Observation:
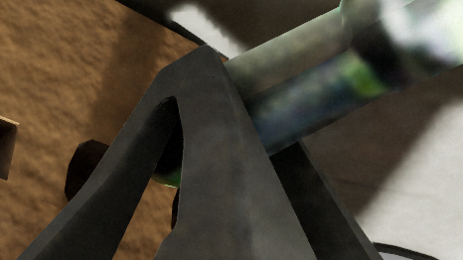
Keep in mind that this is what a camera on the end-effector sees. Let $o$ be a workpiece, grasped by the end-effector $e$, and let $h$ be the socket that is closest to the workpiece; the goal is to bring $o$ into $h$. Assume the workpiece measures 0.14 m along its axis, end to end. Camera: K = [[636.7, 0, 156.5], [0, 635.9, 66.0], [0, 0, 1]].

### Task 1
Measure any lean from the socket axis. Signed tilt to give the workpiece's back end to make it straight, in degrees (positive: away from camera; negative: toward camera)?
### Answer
-10°
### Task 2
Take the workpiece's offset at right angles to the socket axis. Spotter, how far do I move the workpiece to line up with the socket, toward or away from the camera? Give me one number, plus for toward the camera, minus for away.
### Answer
-1.7 mm
